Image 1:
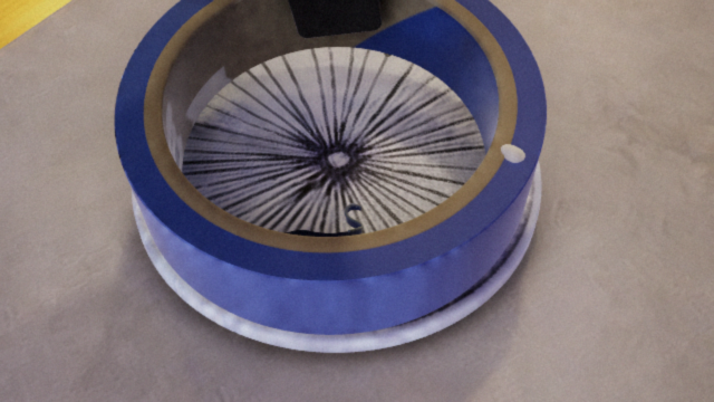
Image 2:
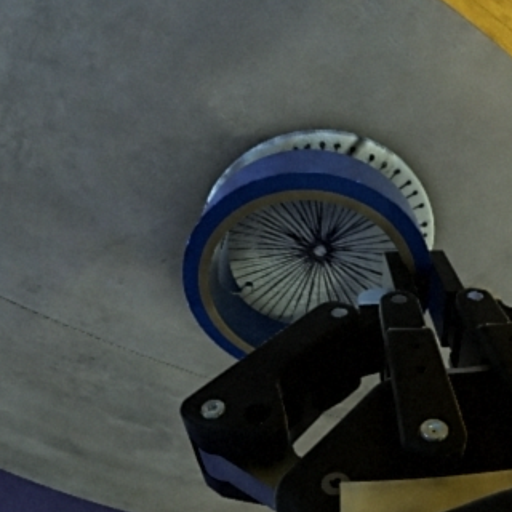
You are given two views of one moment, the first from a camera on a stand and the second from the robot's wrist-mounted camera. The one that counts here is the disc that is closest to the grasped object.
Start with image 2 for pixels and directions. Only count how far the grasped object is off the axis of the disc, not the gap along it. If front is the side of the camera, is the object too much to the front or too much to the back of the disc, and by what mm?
Too much to the front, 1.0 mm.

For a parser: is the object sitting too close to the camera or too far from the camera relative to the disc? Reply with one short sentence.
It is too close to the camera.

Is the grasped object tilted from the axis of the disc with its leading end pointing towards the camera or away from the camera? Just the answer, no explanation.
Away

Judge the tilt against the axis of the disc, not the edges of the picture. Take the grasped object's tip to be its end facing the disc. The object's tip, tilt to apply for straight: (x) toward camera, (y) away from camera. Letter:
x

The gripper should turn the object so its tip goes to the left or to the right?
So the tip goes to the left.

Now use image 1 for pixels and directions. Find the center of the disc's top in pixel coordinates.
(337, 161)

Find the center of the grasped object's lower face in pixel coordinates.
(334, 157)

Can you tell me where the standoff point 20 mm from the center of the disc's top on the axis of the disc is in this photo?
(336, 104)

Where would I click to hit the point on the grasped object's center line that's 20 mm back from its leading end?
(331, 104)

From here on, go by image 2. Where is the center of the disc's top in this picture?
(318, 250)

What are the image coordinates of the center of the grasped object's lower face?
(308, 258)

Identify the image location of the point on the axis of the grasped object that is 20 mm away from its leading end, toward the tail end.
(307, 286)

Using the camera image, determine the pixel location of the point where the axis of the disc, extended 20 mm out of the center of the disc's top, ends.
(323, 276)

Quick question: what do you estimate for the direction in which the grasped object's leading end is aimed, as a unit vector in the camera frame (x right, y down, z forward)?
[-0.02, -0.58, 0.81]

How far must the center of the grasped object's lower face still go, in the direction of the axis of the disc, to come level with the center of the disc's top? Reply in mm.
6.6 mm

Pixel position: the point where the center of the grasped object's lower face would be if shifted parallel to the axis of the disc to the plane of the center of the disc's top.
(307, 250)

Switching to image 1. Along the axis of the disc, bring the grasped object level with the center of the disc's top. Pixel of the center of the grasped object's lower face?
(334, 174)

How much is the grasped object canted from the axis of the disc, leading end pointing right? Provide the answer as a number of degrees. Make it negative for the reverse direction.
1
